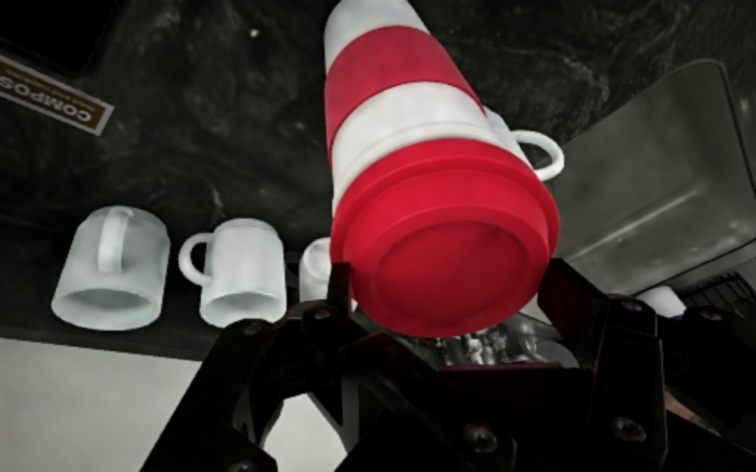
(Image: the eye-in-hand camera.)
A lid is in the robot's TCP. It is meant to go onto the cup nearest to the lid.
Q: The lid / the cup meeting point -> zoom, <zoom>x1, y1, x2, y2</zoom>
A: <zoom>220, 0, 630, 410</zoom>
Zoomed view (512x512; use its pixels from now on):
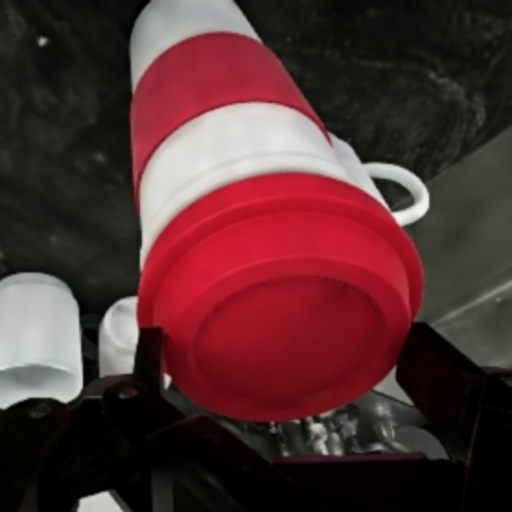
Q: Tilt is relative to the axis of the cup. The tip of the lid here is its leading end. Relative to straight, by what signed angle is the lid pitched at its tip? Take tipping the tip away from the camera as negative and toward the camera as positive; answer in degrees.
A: -14°
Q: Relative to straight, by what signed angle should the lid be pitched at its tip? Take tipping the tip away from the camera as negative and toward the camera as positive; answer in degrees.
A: +14°
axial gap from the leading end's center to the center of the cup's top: 16.1 mm
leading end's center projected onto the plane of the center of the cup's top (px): (261, 257)
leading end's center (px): (272, 291)
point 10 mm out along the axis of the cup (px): (266, 282)
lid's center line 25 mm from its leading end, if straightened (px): (292, 351)
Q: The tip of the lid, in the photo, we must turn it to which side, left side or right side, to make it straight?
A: left
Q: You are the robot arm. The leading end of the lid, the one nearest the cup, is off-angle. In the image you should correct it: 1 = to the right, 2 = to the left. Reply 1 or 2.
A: 2
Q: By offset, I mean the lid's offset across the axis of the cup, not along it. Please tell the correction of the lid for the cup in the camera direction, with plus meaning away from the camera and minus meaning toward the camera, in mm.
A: +2.1 mm
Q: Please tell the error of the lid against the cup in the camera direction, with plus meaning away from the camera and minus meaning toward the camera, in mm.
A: -2.1 mm
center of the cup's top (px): (259, 261)
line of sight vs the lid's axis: 43°
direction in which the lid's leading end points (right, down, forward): [-0.04, -0.66, 0.75]
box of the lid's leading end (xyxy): [139, 171, 406, 375]
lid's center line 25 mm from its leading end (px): (284, 342)
